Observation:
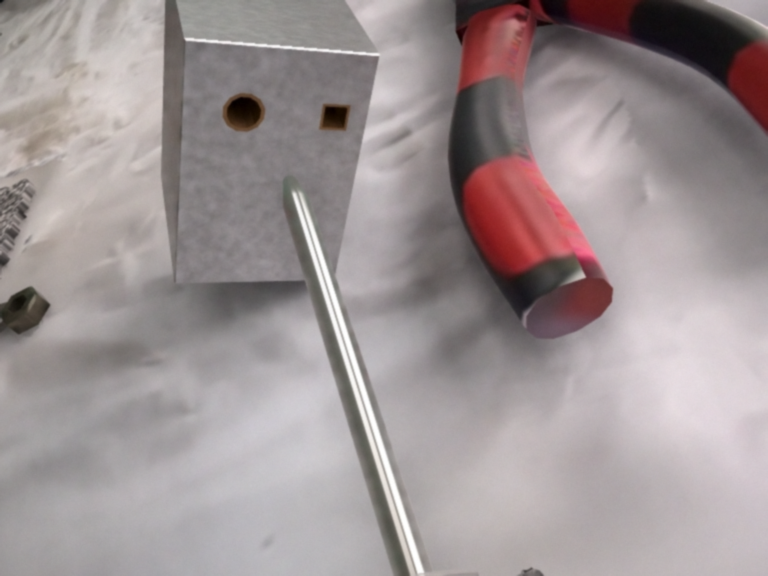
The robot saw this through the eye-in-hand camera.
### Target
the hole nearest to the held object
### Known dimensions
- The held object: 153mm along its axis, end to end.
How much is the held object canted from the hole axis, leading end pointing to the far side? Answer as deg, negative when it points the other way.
-10

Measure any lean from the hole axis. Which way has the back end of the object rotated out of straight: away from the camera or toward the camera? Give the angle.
Away from the camera, 10°

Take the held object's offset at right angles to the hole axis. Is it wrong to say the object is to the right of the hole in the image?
No

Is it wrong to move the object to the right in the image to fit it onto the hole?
Yes
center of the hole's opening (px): [243, 112]
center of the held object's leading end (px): [289, 180]
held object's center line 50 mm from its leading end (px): [363, 414]
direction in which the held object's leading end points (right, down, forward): [-0.28, -0.75, 0.59]
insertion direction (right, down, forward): [-0.27, -0.64, 0.72]
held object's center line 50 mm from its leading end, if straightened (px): [358, 378]
